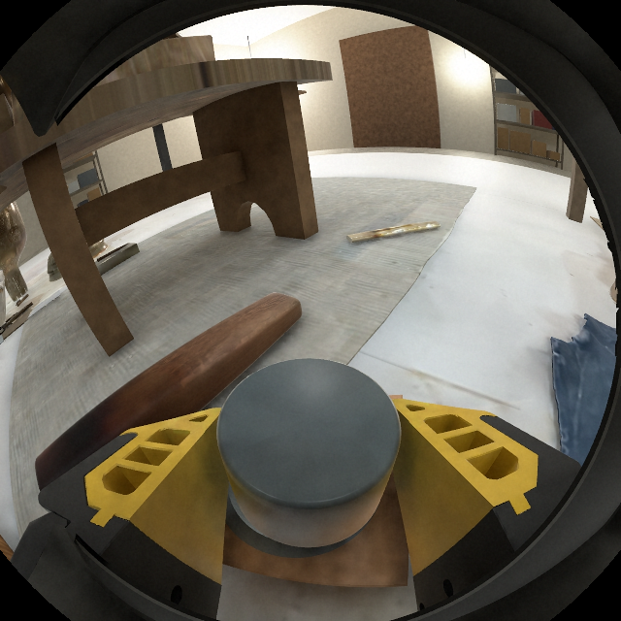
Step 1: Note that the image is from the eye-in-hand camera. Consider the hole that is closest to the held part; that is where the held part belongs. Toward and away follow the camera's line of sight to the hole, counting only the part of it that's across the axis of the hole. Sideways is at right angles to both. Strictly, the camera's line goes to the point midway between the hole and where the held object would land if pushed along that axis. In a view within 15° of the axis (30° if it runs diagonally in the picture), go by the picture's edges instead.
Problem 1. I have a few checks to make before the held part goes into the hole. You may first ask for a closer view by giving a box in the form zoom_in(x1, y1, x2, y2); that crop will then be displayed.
zoom_in(150, 281, 490, 621)
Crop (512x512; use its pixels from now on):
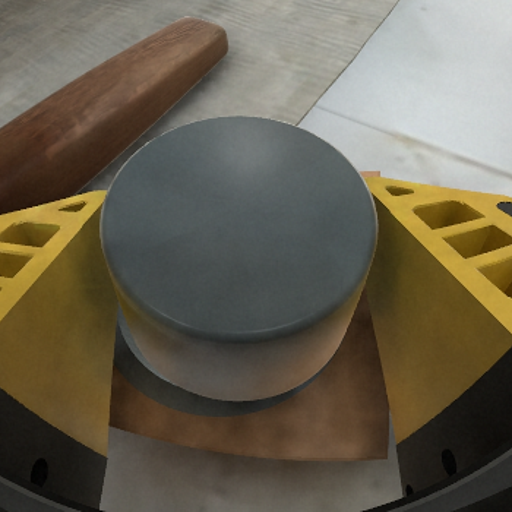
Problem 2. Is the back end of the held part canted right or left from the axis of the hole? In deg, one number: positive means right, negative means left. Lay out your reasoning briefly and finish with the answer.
Lower end at [238, 294]
30 mm back along its center line: [238, 241]
If it were straight, that would be at [217, 246]
The difference has a component of 21.8 px right
At about 4.86 px/mm, that's 21.8 / 4.86 = 4.5 mm
Its back end leans asin(4.5 / 30) = 9° that way, so its lower end points left
So: 9
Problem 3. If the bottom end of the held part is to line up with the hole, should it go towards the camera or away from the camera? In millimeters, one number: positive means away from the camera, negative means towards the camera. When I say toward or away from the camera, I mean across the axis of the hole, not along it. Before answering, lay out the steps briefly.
Lower end at [238, 294], hole at [218, 289]
Gap along the axis ≈ 4.7 mm
Pushed straight in, it lands at [240, 299]
Its miss has a component of 18.0 px towards the camera
Scale that way ≈ 3.23 px/mm
Offset = 18.0 / 3.23 = 5.6 mm
So: 5.6
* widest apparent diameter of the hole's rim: 214 px
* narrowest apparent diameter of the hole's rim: 188 px
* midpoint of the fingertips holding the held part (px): [234, 204]
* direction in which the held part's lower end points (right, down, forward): [-0.01, 0.84, 0.54]
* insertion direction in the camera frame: [0.14, 0.81, 0.57]
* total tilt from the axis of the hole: 9°
